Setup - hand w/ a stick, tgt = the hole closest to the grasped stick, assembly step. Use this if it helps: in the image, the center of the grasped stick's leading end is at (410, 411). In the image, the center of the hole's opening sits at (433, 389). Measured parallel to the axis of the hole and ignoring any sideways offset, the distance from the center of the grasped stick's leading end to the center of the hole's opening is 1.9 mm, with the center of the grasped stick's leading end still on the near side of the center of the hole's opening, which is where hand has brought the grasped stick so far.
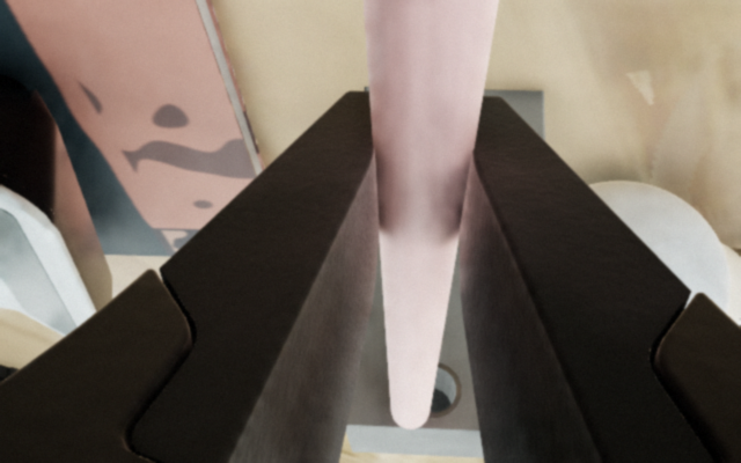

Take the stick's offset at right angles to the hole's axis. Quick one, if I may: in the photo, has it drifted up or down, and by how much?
Down, 5 mm
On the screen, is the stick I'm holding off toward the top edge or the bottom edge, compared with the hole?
bottom
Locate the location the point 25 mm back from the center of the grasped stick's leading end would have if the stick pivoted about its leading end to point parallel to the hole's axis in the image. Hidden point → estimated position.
(411, 383)
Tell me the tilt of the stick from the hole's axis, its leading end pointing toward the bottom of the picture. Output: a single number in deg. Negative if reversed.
0
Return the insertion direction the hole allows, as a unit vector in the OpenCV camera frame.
[0.04, 0.39, 0.92]
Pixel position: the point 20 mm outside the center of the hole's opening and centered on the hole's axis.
(436, 366)
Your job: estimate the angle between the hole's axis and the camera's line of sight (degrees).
13°
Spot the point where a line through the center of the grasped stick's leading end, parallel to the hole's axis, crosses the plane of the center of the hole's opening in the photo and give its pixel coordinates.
(410, 413)
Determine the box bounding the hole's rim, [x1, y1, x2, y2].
[410, 367, 456, 412]
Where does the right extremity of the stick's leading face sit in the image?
(429, 411)
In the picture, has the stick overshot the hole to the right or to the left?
It has overshot to the left.
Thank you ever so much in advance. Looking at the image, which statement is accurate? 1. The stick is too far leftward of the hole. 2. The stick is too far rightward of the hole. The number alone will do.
1
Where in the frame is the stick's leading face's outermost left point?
(391, 411)
